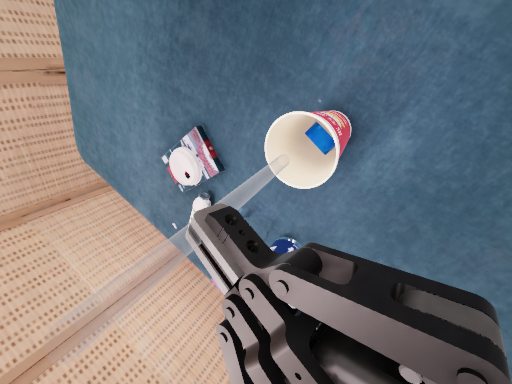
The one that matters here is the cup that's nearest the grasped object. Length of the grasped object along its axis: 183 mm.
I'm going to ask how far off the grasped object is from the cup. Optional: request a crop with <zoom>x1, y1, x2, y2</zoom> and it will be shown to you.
<zoom>230, 110, 360, 240</zoom>
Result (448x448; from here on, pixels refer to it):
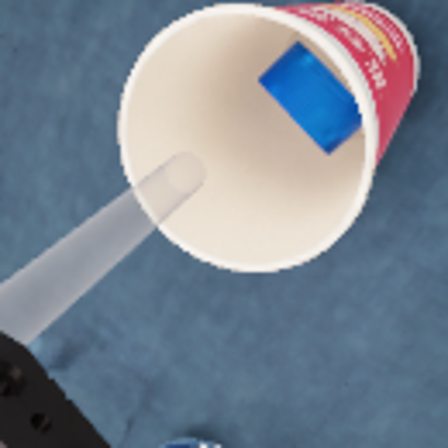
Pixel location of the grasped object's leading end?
(186, 172)
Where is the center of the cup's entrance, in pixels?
(234, 147)
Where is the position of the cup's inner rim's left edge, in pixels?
(123, 127)
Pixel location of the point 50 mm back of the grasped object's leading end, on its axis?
(104, 240)
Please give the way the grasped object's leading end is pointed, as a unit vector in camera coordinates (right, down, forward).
[0.45, -0.40, 0.80]
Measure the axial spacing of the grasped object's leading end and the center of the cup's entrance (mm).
29.3 mm
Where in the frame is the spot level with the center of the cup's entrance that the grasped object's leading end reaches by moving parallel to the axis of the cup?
(230, 143)
